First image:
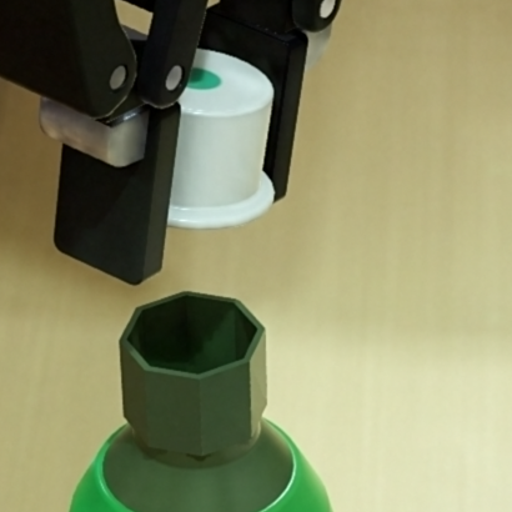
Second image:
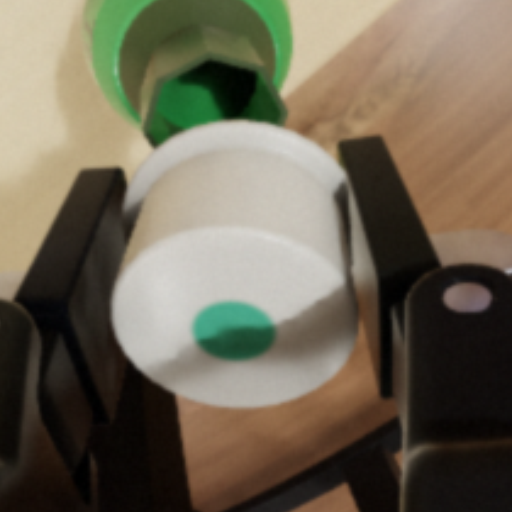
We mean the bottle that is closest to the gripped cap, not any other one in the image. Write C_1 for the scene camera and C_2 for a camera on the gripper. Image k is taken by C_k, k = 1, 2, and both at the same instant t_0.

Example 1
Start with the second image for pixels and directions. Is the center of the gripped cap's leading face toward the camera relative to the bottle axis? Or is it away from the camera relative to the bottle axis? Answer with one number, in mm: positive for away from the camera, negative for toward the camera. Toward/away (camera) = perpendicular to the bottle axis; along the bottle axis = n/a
2.1
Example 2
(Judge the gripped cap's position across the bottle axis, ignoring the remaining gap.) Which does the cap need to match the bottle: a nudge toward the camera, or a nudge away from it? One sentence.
It needs a nudge toward the camera.
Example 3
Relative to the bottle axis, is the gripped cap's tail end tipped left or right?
Left
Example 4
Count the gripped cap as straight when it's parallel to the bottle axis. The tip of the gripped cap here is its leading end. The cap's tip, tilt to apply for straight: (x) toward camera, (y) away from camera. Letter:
x
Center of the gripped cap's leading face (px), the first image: (180, 188)
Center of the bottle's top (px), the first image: (192, 334)
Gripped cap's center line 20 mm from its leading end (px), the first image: (193, 94)
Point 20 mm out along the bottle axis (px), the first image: (189, 252)
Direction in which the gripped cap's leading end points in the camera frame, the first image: [-0.13, 0.85, 0.51]
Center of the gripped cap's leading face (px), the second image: (241, 227)
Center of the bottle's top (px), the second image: (216, 122)
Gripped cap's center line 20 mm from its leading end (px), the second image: (234, 313)
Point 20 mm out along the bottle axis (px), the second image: (231, 170)
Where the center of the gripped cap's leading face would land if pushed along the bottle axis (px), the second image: (213, 133)
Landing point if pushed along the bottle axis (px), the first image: (185, 328)
